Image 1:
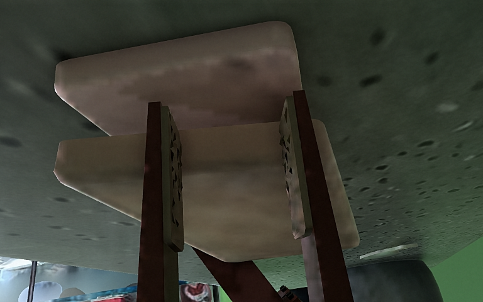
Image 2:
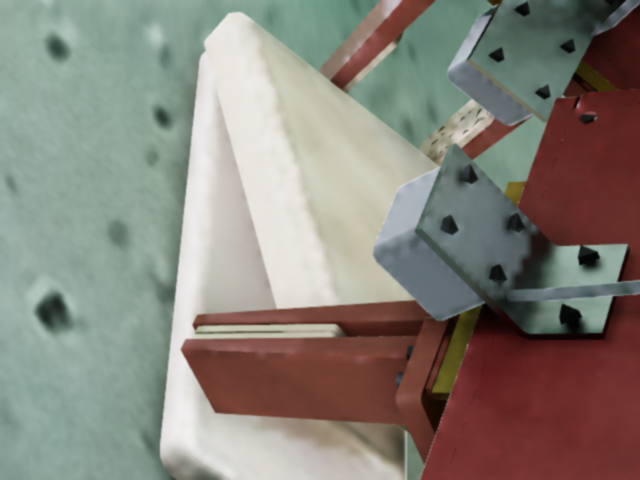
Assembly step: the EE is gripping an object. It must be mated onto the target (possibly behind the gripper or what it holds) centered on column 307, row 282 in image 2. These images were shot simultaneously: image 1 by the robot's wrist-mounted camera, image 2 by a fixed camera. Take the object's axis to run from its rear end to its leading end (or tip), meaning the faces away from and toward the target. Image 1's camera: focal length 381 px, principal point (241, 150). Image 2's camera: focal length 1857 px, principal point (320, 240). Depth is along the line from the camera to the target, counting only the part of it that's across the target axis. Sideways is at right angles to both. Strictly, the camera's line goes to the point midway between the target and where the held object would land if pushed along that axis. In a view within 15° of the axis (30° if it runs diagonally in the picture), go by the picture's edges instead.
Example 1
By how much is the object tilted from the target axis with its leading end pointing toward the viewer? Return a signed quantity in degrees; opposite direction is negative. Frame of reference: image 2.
7
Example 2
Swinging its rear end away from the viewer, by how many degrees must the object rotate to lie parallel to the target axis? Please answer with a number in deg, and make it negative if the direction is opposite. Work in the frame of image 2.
-7
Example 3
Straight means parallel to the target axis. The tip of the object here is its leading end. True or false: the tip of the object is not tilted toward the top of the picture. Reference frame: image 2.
True
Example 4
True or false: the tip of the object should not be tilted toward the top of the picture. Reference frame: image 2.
False
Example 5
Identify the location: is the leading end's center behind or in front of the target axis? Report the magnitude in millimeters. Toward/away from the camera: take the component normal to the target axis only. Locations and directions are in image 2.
Behind, 1.9 mm
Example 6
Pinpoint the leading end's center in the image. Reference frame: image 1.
(245, 193)
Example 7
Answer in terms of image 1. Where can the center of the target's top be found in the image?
(232, 163)
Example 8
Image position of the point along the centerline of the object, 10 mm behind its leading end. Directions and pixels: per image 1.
(247, 213)
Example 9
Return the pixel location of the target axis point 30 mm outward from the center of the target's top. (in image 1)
(240, 223)
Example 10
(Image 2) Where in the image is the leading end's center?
(355, 259)
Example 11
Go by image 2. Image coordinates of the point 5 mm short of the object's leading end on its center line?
(366, 248)
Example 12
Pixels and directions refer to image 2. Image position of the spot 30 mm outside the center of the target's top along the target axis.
(375, 224)
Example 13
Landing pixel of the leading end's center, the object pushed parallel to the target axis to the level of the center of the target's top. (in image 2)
(319, 289)
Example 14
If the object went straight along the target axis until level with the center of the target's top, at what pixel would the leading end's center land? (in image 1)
(241, 161)
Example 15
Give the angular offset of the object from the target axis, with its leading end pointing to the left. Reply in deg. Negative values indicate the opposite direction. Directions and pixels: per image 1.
-1
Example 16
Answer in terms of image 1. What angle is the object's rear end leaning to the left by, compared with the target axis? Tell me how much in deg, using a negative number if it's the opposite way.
1
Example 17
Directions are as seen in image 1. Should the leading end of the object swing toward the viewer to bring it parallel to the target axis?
Yes
